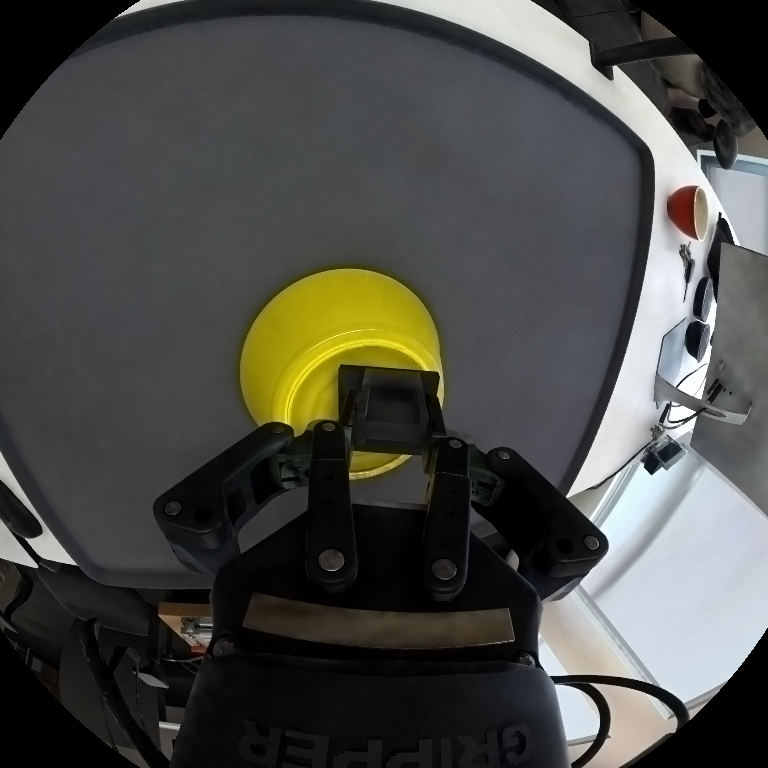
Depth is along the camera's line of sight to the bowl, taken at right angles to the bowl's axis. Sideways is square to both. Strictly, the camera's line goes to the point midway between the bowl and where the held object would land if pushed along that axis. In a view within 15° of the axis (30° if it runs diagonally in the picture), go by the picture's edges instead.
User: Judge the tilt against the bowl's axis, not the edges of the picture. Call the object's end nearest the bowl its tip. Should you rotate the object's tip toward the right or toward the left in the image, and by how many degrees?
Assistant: Toward the left, 17°
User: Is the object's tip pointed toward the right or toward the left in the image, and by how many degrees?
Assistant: Toward the right, 17°
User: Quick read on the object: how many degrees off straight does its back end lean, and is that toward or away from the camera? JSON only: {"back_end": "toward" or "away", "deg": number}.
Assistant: {"back_end": "toward", "deg": 10}
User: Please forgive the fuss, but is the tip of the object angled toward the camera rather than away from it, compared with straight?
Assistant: No
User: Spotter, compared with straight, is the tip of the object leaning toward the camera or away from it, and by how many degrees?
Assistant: Away from the camera, 10°
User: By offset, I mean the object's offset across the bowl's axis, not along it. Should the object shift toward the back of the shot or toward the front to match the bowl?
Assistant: Toward the back
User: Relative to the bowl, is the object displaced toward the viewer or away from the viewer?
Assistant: Toward the viewer
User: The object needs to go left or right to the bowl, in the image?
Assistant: Left
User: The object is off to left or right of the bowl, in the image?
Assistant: Right
